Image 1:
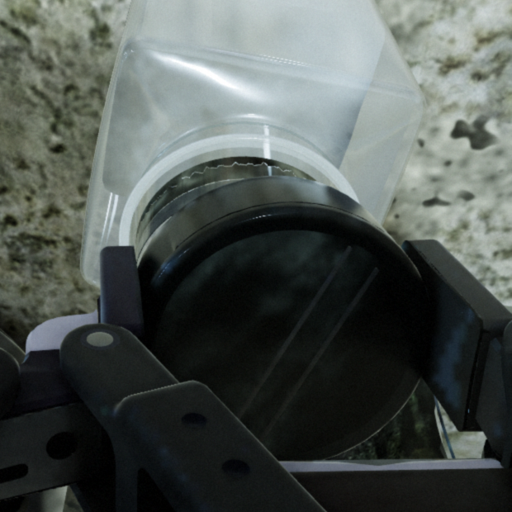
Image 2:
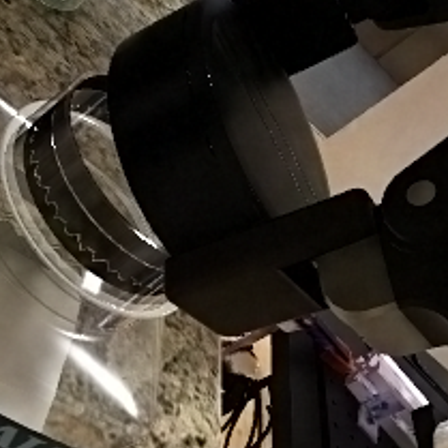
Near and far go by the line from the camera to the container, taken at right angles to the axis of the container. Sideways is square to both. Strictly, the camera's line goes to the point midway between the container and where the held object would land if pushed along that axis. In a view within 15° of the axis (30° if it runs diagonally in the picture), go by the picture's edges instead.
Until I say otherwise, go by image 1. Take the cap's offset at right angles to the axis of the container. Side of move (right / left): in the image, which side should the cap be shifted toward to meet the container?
Left
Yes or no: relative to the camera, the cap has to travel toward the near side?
No
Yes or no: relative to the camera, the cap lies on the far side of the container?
No
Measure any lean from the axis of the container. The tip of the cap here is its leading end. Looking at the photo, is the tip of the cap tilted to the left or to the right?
To the left.
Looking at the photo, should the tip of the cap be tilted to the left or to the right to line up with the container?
To the right.
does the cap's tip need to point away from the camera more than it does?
no
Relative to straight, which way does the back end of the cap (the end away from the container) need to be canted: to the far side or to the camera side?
Far side
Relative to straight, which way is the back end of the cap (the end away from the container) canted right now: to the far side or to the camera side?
Camera side
